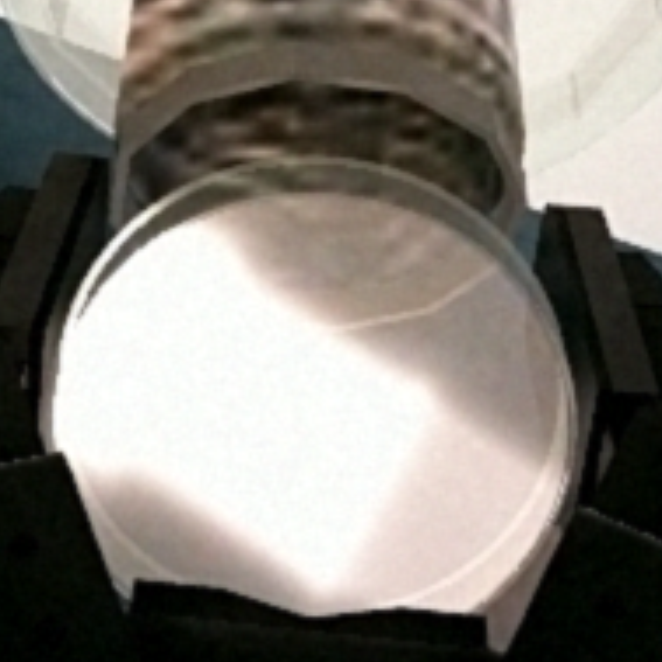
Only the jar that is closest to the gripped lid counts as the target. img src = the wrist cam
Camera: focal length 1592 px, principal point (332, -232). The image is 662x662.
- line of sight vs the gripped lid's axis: 32.5°
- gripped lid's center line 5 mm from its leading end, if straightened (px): (310, 436)
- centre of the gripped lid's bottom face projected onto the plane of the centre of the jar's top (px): (316, 225)
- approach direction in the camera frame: [0.02, -0.62, 0.79]
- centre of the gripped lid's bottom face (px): (311, 395)
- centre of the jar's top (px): (317, 212)
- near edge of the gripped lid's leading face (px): (319, 155)

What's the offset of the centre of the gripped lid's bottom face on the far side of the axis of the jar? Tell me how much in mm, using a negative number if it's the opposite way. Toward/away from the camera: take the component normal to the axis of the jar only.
2.7

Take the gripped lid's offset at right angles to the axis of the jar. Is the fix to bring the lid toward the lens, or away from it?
Toward the lens, 2.7 mm.
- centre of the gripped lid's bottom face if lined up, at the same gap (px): (311, 382)
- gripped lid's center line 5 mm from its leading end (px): (310, 421)

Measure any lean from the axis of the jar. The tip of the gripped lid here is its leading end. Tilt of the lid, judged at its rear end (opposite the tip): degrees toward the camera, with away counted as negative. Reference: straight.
27.0°
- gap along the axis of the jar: 23.1 mm
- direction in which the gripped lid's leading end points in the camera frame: [0.00, -0.19, 0.98]
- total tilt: 27.0°
